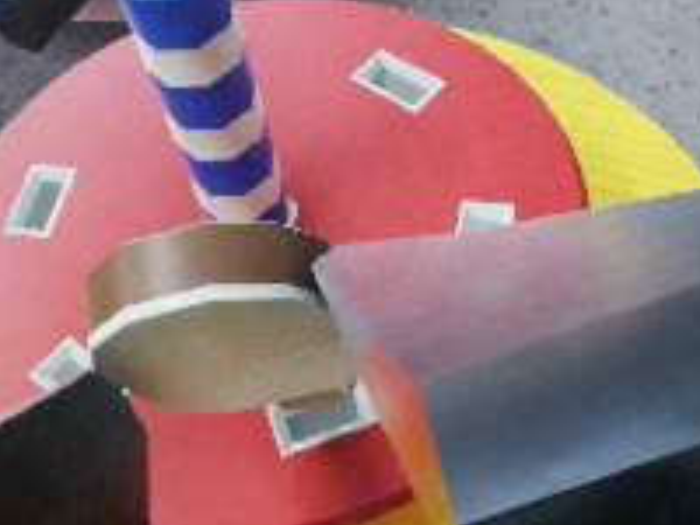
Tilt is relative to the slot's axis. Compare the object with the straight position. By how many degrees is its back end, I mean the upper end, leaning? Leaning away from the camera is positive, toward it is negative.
-9°
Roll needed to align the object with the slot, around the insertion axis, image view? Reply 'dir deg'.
ccw 12
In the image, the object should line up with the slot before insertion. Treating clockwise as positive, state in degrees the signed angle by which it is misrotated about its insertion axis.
+12°
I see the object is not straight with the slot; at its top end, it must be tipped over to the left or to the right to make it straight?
It must be tipped to the right.
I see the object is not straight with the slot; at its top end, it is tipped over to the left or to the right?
It is tipped to the left.
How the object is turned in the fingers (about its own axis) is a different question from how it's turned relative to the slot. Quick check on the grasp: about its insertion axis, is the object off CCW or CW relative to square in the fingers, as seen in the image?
CW
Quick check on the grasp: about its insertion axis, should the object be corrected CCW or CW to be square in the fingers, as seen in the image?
CCW
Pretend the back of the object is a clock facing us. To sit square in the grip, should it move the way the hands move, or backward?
It should move backward, 10°.
